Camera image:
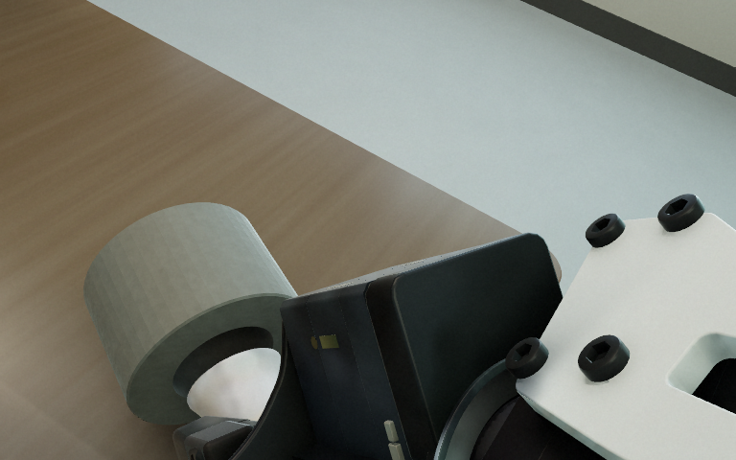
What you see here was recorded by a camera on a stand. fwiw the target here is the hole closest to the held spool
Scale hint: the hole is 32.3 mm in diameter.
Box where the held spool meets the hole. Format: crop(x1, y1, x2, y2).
crop(160, 240, 380, 460)
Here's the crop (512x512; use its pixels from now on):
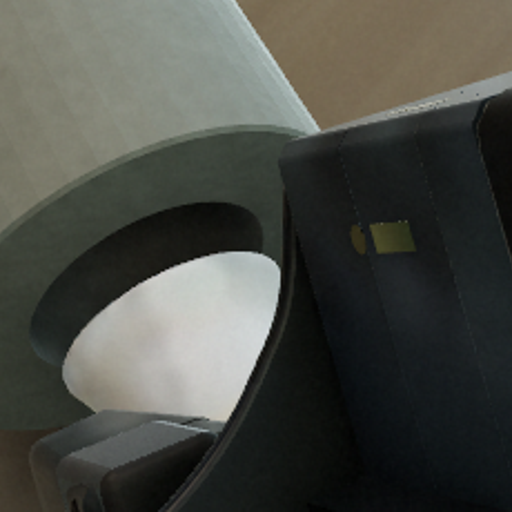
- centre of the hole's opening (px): (150, 287)
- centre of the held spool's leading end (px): (173, 323)
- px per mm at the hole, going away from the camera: 3.8
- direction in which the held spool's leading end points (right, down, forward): [-0.51, -0.70, 0.49]
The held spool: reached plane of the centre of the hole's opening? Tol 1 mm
no
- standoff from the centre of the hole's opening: 0.007 m
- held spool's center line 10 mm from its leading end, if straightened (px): (207, 387)
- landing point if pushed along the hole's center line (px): (150, 280)
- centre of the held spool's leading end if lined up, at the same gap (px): (173, 330)
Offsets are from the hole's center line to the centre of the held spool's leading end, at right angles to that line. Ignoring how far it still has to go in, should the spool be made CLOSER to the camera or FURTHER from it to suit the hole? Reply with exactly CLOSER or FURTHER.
FURTHER
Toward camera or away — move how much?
2 mm away from the camera.
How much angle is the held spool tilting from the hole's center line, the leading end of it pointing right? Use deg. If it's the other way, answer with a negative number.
1
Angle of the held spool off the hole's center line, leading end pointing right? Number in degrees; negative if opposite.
1
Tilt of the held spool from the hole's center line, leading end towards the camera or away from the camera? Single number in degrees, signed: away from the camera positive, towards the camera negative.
-3
